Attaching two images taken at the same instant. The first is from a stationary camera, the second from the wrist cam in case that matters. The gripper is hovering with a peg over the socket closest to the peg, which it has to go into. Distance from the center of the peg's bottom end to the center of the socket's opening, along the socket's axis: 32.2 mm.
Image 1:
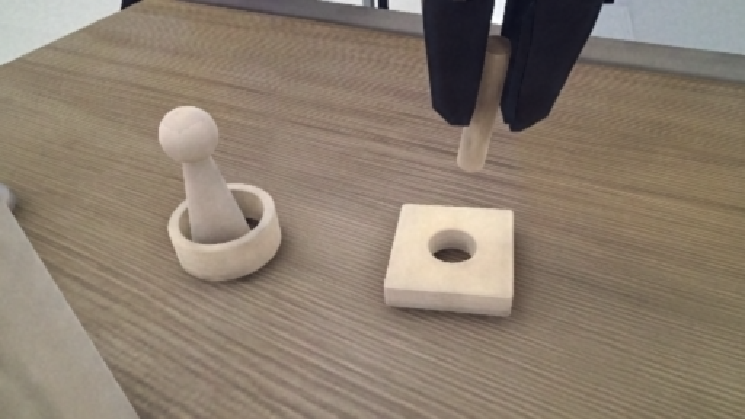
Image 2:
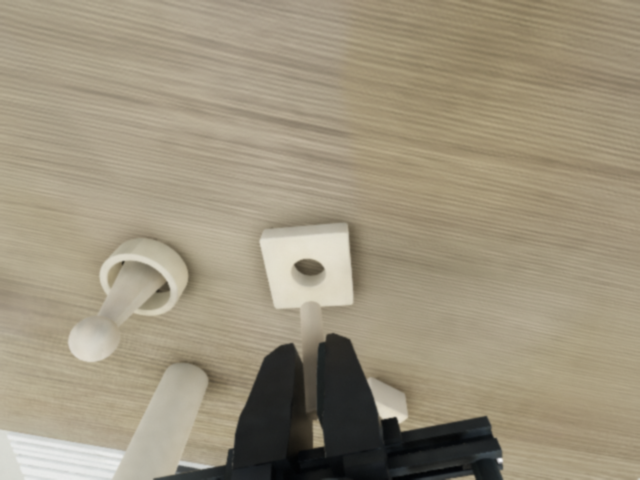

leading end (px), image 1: (470, 163)
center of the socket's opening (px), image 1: (452, 244)
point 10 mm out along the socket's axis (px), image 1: (453, 223)
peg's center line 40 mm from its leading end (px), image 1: (492, 64)
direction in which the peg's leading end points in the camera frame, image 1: [-0.02, 0.62, 0.78]
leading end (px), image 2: (310, 307)
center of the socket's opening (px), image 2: (308, 273)
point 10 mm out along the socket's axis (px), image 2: (306, 285)
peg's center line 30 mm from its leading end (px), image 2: (315, 370)
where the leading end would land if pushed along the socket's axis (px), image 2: (315, 263)
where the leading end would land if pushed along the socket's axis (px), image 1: (466, 235)
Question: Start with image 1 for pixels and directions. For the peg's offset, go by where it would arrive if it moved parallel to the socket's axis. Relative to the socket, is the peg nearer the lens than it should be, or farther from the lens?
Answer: Farther
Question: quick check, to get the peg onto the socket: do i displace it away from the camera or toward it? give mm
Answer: toward the camera, 5.5 mm
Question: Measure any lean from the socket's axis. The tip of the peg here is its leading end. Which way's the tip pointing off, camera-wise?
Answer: Away from the camera.
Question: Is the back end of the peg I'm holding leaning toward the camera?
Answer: Yes.
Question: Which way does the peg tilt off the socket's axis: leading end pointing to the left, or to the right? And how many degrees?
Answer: left, 7°
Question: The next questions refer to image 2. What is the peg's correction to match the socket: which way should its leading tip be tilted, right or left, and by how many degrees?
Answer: Right, 9 degrees
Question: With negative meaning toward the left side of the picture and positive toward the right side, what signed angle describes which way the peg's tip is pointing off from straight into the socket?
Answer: -9°
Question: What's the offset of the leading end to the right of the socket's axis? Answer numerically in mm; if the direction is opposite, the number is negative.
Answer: +3.1
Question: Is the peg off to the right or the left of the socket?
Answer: It's off to the right.
